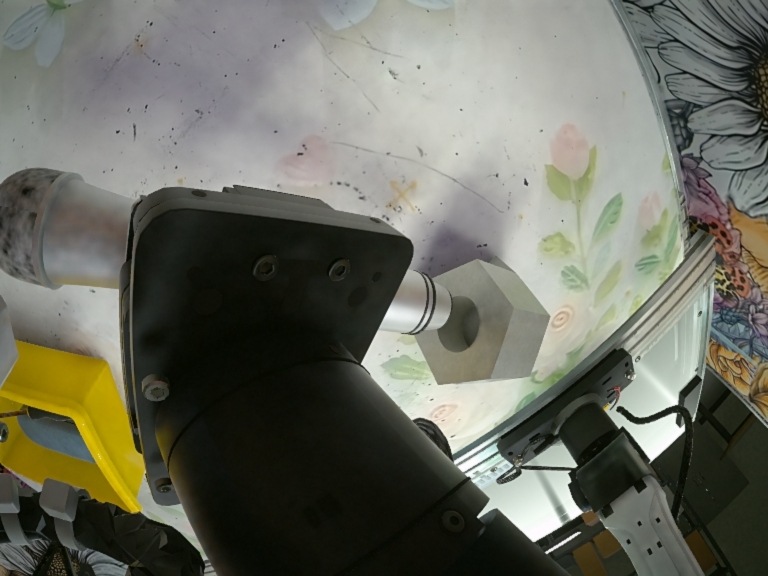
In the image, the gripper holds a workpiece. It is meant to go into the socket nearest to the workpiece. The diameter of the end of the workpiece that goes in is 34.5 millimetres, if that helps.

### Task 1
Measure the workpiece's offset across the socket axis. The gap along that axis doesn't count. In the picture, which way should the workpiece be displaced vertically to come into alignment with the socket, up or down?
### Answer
Down

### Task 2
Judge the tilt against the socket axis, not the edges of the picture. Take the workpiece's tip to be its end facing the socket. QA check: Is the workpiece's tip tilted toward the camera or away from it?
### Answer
The tip is tilted 6° toward the camera.

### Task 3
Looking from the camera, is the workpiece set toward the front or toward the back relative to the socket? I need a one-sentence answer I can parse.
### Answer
It is set toward the front.

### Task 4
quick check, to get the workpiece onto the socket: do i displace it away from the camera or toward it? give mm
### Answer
away from the camera, 2.8 mm

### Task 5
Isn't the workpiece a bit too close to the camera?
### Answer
Yes
